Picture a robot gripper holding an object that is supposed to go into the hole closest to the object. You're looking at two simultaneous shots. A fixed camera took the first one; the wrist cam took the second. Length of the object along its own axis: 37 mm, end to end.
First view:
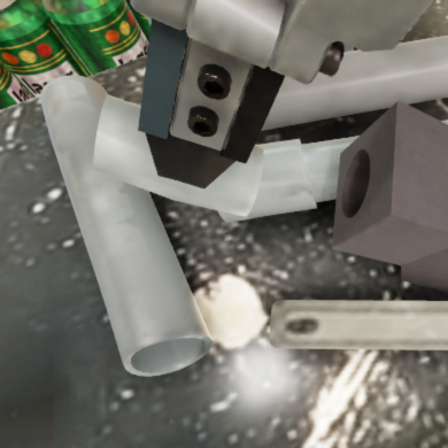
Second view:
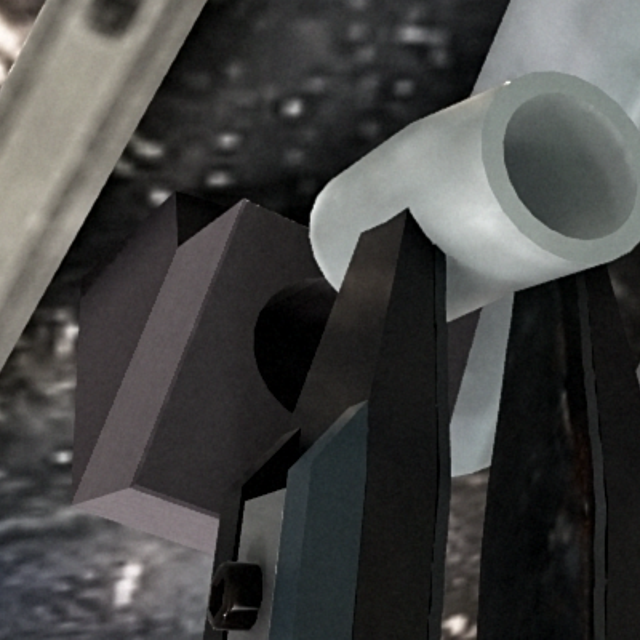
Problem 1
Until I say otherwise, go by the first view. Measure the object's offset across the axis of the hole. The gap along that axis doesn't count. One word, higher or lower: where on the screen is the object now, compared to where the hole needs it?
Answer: lower
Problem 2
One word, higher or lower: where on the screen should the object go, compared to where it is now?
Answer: higher
